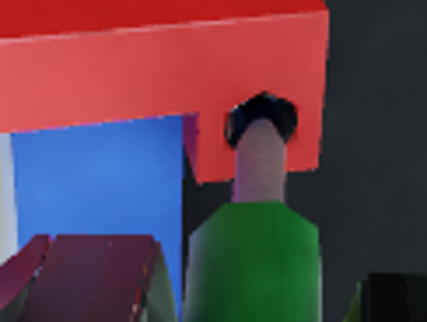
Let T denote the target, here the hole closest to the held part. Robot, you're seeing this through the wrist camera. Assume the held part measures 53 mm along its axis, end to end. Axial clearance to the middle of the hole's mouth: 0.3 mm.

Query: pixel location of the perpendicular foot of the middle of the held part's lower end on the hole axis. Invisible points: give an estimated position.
[261, 127]
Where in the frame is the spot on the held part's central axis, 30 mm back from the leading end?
[255, 282]
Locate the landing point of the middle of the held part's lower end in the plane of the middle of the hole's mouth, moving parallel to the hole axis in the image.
[261, 125]
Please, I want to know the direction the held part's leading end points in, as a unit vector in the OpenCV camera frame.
[-0.09, -0.54, 0.83]
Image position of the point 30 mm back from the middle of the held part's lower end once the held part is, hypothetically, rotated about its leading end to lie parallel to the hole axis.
[328, 280]
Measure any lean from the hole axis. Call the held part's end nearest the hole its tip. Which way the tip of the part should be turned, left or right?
It should be turned to the left.
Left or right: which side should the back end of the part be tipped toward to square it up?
Right
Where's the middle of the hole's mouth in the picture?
[261, 126]
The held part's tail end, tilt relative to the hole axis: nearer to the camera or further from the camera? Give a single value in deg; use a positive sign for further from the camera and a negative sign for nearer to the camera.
-6.4
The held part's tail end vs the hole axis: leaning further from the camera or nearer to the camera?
Nearer
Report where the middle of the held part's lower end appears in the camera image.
[261, 126]
